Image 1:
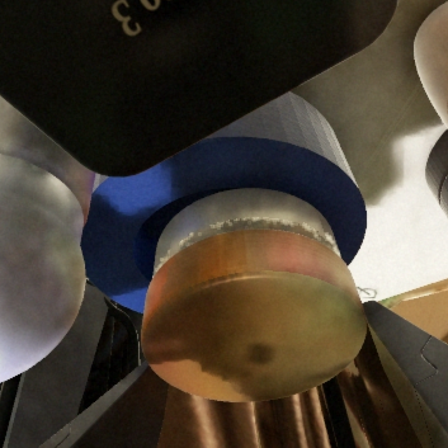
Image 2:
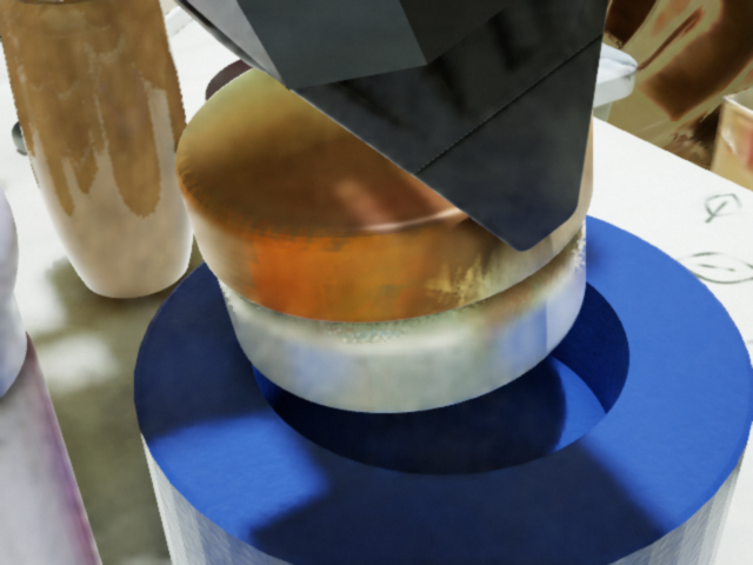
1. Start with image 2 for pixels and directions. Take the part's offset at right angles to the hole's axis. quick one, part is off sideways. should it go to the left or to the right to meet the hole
to the right
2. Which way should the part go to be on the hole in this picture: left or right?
right
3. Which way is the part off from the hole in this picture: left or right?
left
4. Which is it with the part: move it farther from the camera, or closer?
Move it closer to the camera, 6.9 mm.
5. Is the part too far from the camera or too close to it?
Too far from the camera, by 6.9 mm.
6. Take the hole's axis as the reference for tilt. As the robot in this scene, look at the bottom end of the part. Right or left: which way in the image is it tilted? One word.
right
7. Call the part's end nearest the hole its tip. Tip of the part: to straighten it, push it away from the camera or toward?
Toward
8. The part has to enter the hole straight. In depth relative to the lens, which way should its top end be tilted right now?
Away from the lens
